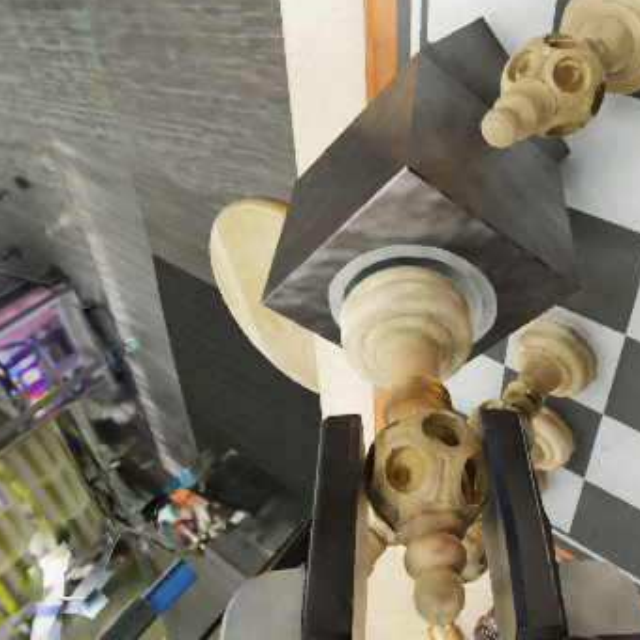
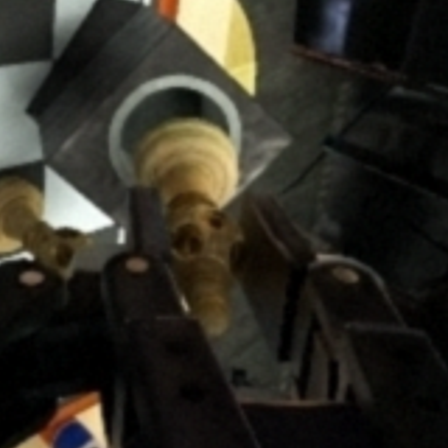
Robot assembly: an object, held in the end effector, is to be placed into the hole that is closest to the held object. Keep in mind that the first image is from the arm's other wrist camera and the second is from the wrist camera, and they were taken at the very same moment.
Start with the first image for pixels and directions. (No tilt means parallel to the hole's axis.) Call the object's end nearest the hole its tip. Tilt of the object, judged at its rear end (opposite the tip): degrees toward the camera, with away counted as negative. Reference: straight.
10°
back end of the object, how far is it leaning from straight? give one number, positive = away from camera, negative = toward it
-10°
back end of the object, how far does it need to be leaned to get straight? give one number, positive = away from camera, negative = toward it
+10°
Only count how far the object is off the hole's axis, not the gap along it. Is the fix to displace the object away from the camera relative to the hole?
Yes
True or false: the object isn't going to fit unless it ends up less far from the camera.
False
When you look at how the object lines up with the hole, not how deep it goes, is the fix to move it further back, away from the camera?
Yes
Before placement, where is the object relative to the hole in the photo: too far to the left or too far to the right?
It's too far to the left.
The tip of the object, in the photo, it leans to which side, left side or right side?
left
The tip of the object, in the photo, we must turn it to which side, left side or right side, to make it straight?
right
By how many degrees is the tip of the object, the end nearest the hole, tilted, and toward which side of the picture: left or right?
7° to the left
